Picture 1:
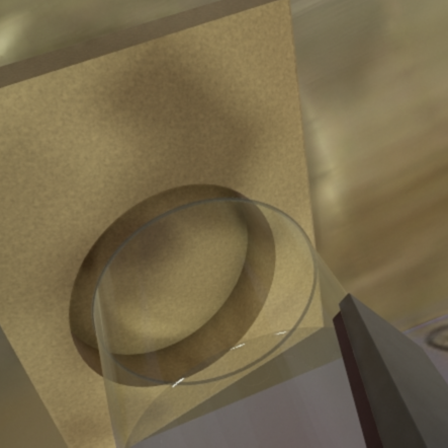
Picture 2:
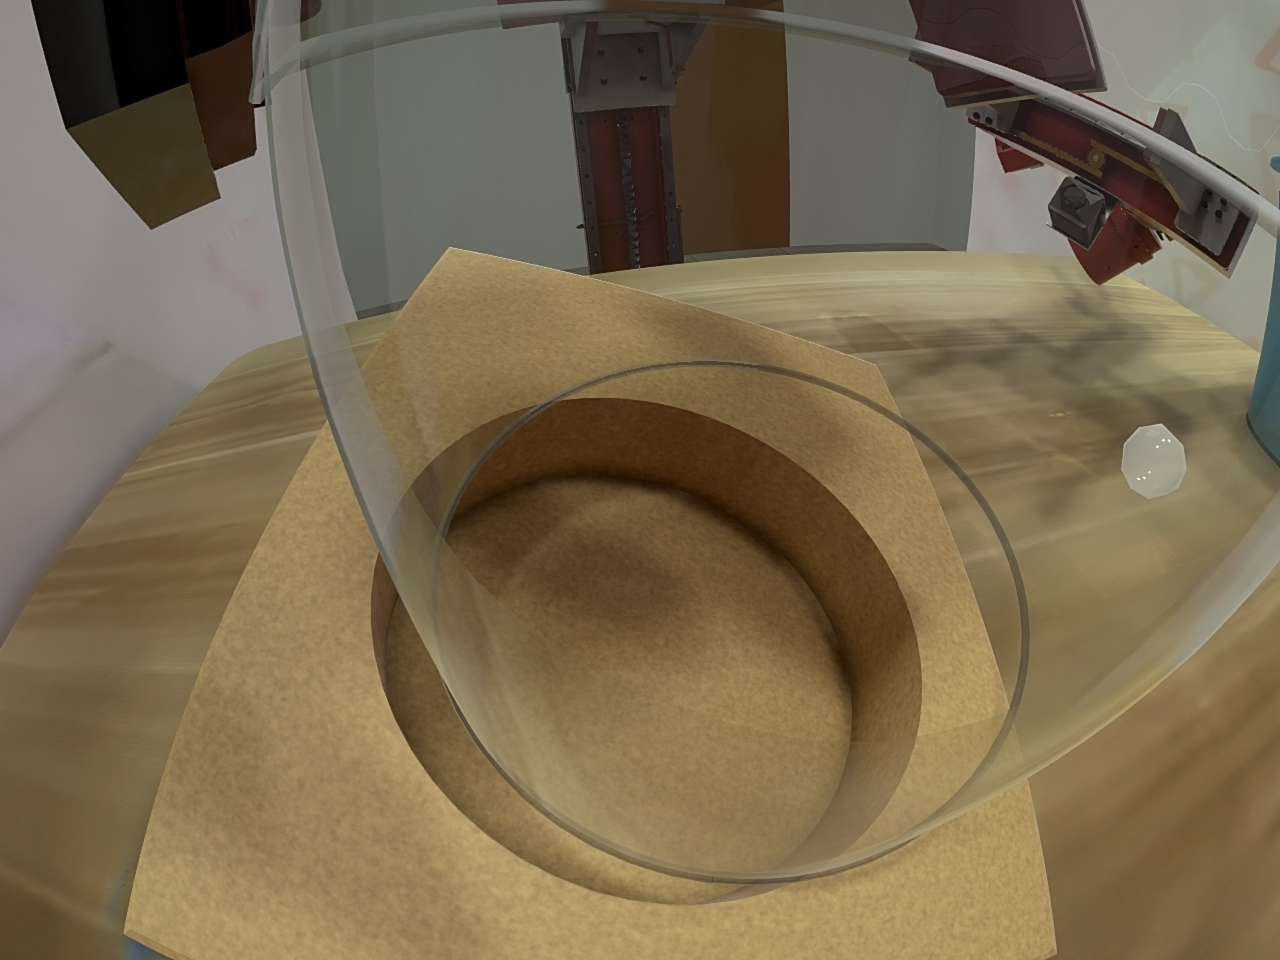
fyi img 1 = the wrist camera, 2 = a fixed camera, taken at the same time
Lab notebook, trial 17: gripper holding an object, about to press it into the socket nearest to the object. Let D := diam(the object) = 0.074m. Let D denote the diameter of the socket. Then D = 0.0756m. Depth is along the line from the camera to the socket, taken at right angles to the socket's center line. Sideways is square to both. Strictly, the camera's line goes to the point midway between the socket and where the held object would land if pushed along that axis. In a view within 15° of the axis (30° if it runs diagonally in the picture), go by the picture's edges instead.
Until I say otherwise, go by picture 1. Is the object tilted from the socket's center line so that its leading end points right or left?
Right
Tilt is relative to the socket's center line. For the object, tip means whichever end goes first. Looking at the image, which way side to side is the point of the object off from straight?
Right
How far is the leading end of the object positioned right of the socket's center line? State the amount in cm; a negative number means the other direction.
0.46
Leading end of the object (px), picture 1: [210, 299]
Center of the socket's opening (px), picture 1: [183, 291]
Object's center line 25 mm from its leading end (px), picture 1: [234, 356]
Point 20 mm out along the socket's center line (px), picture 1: [212, 324]
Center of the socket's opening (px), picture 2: [682, 593]
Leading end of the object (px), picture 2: [749, 550]
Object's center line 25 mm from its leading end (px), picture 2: [797, 376]
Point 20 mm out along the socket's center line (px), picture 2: [746, 489]
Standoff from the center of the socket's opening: 1.02 cm
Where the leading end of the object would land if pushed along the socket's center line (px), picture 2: [716, 596]
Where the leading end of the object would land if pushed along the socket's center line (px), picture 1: [195, 283]
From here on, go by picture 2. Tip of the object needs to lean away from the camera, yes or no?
No
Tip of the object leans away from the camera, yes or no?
Yes
